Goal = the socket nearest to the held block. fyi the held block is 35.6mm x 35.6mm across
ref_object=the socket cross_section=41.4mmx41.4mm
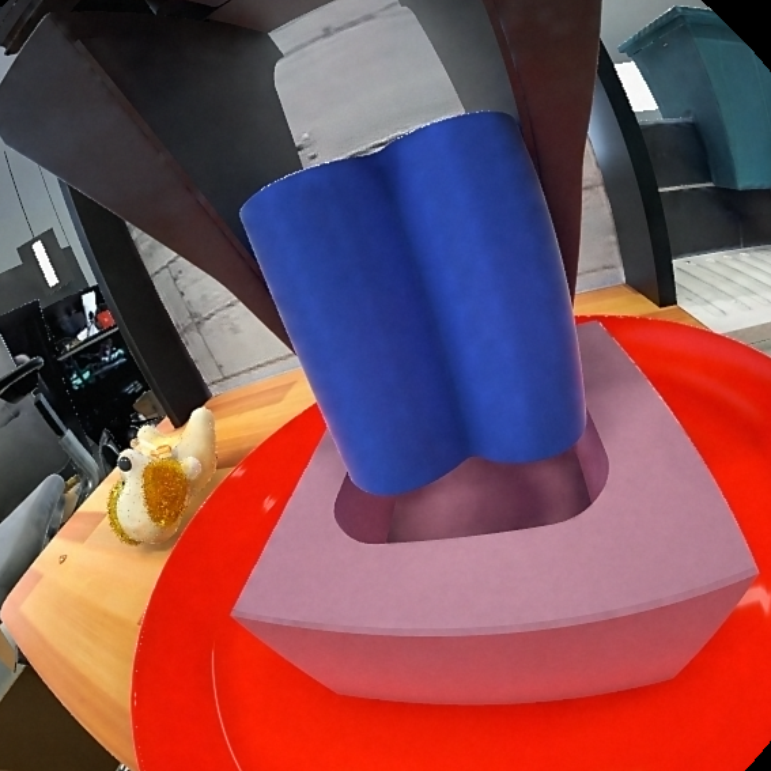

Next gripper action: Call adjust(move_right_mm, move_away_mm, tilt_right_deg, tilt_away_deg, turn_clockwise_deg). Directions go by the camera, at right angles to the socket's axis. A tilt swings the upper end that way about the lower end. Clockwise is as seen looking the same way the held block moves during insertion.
adjust(-0.2, -2.1, -2, -6, 8)

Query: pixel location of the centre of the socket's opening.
(465, 435)

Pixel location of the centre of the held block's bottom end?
(460, 414)

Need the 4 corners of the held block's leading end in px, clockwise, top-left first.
(372, 398), (532, 354), (607, 442), (340, 506)

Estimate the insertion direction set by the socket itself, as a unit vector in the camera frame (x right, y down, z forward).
[0.39, 0.82, 0.43]

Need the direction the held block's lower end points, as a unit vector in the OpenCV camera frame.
[0.35, 0.87, 0.35]

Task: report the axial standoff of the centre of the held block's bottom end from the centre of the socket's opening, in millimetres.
2.8 mm

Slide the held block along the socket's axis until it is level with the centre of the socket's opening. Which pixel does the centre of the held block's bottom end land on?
(464, 428)

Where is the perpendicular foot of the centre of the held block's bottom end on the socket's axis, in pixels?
(461, 422)
